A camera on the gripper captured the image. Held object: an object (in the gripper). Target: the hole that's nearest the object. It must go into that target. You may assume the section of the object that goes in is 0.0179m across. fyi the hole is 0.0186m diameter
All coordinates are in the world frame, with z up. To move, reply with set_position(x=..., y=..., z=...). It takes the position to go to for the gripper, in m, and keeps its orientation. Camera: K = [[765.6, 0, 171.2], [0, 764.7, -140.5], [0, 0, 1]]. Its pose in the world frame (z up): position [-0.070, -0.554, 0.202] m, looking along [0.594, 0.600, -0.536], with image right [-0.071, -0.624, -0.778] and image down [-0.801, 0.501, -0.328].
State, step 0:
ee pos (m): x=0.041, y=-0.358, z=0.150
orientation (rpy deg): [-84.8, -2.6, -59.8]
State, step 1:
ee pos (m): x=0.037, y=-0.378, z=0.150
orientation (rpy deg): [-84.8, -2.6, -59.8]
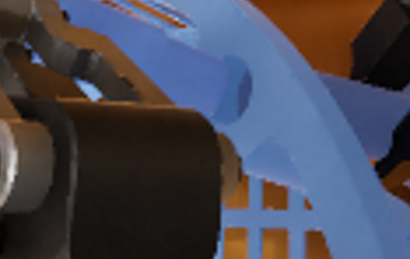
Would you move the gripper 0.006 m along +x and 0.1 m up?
set_position(x=0.043, y=-0.378, z=0.250)
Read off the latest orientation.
[-84.8, -2.6, -59.8]
